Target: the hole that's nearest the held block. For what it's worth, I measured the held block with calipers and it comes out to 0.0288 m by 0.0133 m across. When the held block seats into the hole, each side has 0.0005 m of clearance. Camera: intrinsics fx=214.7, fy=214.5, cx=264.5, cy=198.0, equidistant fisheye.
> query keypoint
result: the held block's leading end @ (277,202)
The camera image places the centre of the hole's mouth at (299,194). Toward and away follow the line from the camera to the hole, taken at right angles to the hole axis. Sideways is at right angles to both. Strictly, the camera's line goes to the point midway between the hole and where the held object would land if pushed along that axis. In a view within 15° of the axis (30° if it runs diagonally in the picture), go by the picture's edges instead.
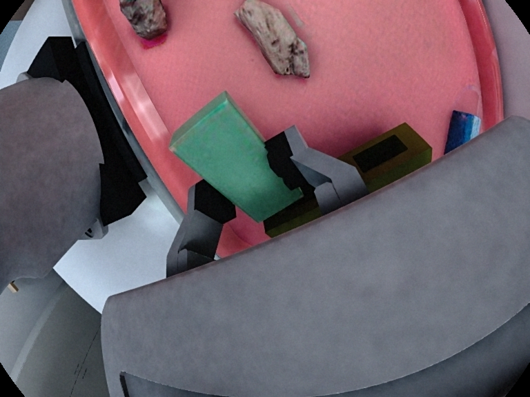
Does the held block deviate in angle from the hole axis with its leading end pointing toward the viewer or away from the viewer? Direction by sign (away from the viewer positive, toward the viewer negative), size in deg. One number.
-0.7
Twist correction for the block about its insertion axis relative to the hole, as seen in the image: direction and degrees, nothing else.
clockwise 5.5°
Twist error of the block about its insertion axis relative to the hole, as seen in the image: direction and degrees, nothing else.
counterclockwise 5.5°
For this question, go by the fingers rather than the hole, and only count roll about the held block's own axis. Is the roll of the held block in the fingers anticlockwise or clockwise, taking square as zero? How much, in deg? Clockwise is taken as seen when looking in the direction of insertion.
7.0° anticlockwise
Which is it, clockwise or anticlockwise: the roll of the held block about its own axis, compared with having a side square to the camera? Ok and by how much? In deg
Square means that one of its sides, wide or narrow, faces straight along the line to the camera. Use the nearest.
17.2° clockwise
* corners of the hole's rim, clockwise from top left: (274,197), (318,174), (326,191), (278,215)
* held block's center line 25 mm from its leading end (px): (251,174)
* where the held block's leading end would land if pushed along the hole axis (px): (284,208)
